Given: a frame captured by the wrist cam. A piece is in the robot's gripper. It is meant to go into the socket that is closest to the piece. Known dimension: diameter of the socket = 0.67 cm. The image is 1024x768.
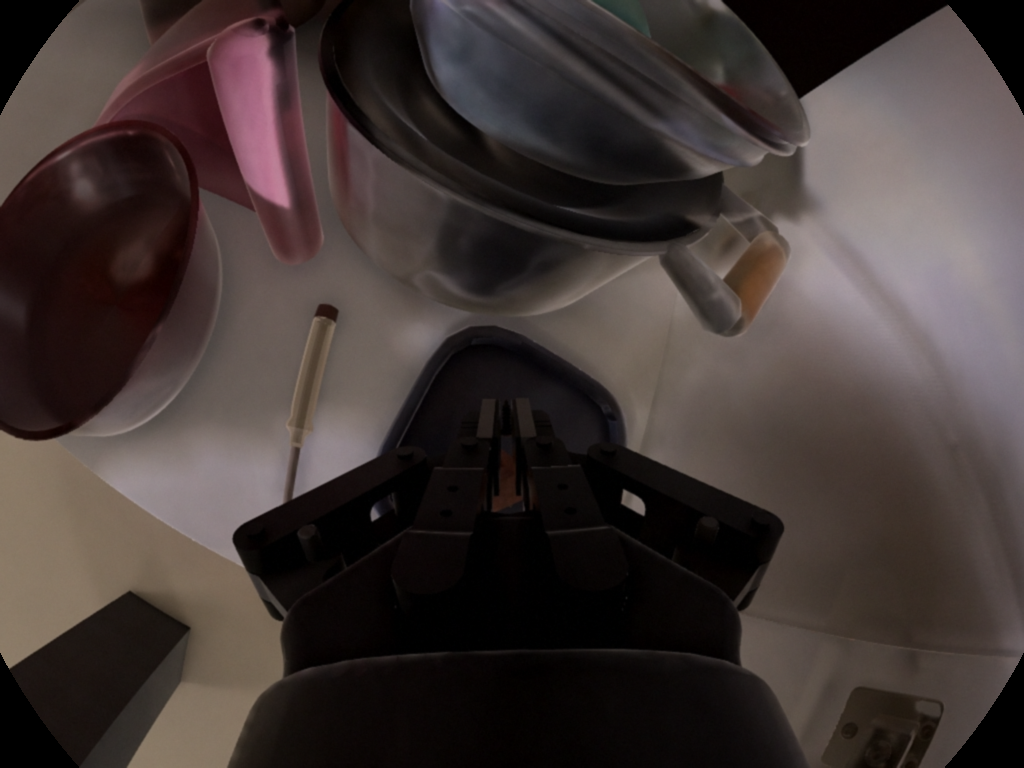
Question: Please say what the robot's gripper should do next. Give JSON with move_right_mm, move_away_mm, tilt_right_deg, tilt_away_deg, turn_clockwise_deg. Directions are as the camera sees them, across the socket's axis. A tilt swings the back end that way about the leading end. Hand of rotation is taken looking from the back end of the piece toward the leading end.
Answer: {"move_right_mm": -3.2, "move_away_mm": 2.7, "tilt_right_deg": 1, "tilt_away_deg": -15, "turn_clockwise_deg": 0}
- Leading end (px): [506, 435]
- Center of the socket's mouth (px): [499, 462]
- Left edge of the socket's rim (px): [491, 462]
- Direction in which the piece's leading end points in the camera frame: [0.01, 0.99, 0.15]
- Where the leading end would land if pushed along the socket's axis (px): [506, 466]
